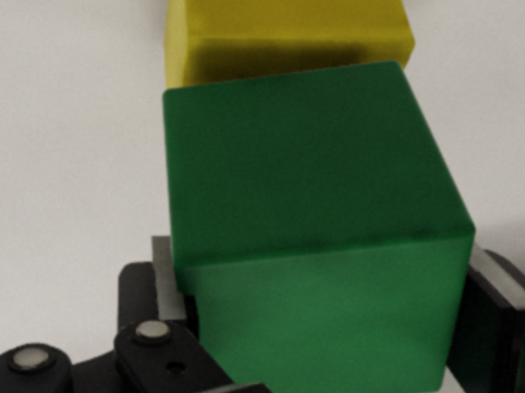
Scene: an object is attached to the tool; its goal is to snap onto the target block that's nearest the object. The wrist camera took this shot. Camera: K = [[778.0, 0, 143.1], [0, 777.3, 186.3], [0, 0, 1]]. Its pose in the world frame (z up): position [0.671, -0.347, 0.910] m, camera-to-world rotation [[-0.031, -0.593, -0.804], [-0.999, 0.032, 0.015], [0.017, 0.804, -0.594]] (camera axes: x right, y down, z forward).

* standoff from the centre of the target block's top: 9.4 mm

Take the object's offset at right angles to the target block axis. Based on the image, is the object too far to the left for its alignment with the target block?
Yes

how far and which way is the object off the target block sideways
1.6 mm left
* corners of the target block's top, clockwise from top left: (188, 37), (419, 43), (356, 183), (169, 179)

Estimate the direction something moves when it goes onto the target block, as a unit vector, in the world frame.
[0.00, 0.00, -1.00]

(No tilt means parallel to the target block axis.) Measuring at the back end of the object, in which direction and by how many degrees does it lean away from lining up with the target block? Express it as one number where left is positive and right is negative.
-3°

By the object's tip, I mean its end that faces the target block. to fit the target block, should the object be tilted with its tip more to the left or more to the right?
right

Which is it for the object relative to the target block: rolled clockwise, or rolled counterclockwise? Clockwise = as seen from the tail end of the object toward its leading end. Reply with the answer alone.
counterclockwise

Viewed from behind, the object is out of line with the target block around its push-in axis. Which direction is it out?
Counterclockwise
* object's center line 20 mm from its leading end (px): (295, 220)

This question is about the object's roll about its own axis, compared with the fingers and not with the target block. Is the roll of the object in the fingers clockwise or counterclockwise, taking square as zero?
counterclockwise
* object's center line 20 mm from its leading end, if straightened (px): (292, 231)

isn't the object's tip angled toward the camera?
no

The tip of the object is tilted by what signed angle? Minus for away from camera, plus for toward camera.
-10°

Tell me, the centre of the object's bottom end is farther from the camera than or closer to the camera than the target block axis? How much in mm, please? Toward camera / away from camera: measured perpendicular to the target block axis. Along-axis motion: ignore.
3.1 mm farther

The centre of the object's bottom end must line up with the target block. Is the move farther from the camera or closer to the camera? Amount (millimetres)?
3.1 mm closer

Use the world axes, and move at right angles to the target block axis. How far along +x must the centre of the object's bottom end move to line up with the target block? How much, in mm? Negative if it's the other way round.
3.3
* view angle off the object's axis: 42 deg

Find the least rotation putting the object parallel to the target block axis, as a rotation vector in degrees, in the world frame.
[-1, -10, 0]
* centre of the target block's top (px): (281, 118)
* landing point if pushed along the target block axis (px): (276, 128)
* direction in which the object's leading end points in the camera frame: [-0.02, -0.68, 0.73]
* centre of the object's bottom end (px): (281, 158)
